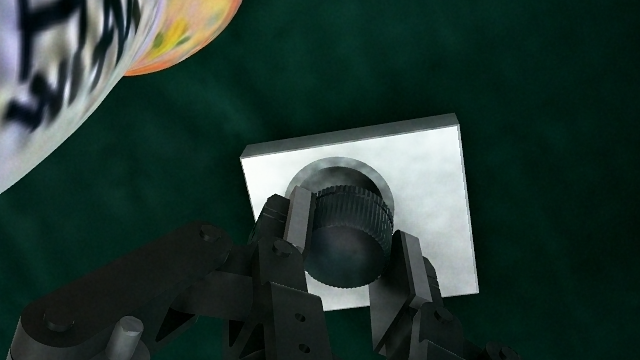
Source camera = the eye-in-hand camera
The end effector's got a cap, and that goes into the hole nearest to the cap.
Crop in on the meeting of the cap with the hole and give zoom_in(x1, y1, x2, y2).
zoom_in(270, 90, 460, 280)
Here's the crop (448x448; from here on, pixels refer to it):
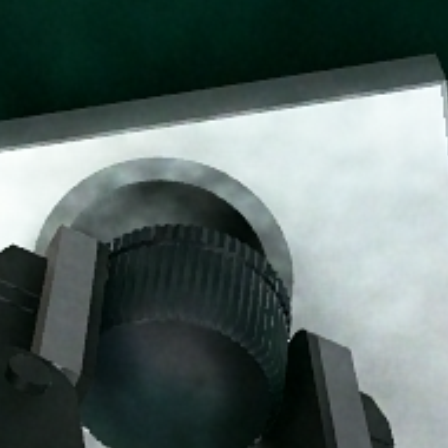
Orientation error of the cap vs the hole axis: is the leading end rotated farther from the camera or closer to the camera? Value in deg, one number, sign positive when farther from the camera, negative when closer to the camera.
-16
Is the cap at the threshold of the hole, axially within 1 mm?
No
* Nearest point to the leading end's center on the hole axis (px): [157, 309]
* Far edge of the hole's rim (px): [150, 376]
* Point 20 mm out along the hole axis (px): [153, 341]
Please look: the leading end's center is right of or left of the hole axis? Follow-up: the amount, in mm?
Right, 3.3 mm
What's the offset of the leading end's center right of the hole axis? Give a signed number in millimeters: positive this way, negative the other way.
3.3
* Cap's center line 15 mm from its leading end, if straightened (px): [177, 358]
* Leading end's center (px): [182, 309]
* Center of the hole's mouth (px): [161, 281]
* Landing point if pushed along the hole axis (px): [185, 281]
